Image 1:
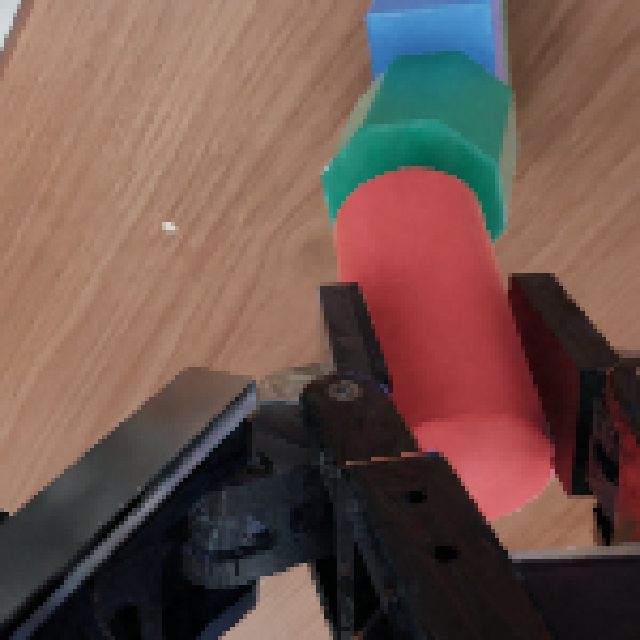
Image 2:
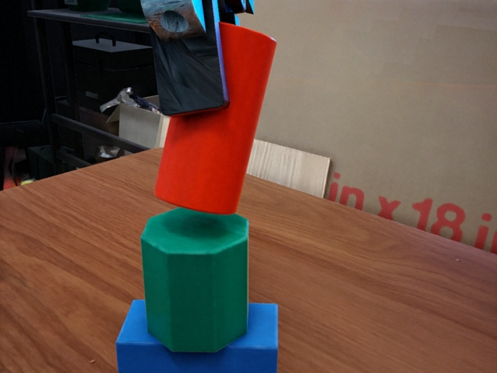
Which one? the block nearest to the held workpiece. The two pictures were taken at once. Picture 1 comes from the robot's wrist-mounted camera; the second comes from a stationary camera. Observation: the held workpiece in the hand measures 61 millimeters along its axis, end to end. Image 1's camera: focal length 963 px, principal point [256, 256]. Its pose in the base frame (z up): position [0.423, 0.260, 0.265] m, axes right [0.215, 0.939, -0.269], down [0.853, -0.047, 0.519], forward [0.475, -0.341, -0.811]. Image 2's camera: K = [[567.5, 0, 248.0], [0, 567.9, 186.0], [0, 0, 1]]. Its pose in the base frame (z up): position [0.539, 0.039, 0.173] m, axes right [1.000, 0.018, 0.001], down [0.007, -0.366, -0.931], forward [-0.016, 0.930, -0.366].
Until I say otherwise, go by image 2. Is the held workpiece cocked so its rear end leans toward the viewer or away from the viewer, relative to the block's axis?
Away
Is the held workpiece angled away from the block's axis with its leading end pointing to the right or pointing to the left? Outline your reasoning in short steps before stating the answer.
Leading end at [195, 203]
50 mm back along its center line: [227, 62]
If it were straight, that would be at [189, 59]
The difference has a component of 38.7 px to the right
At about 3.02 px/mm, that's 38.7 / 3.02 = 12.8 mm
Its rear end leans asin(12.8 / 50) = 15° that way, so its leading end points to the left
So: Left
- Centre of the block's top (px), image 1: [411, 204]
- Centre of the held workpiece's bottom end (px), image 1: [406, 225]
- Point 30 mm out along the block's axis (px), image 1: [389, 280]
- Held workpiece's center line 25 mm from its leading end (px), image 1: [426, 313]
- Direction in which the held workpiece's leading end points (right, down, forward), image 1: [-0.03, -0.67, 0.74]
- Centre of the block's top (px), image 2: [196, 226]
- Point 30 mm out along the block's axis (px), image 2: [193, 146]
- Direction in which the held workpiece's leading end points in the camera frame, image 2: [-0.23, 0.96, 0.12]
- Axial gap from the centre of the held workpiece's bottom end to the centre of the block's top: 9.1 mm
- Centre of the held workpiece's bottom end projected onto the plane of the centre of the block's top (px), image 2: [196, 226]
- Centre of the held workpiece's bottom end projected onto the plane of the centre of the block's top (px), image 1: [412, 204]
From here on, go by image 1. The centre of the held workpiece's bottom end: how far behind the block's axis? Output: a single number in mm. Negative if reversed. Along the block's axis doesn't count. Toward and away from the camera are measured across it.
-0.1
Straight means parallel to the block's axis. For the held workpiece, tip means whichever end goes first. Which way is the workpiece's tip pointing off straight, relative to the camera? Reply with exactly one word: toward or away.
toward
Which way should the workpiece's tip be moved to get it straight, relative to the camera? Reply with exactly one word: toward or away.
away
